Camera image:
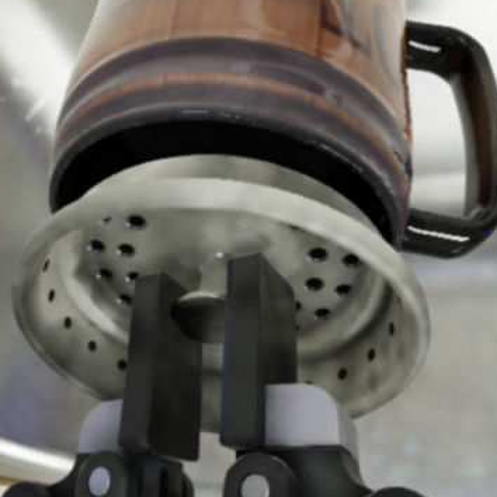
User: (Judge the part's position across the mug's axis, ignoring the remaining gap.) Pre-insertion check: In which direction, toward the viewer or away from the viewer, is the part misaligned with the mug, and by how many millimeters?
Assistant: Toward the viewer, 6.1 mm
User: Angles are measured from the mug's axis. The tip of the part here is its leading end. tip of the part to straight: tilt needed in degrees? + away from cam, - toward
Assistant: -10.9°
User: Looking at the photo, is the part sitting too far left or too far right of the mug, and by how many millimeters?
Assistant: Too far right, 1.4 mm
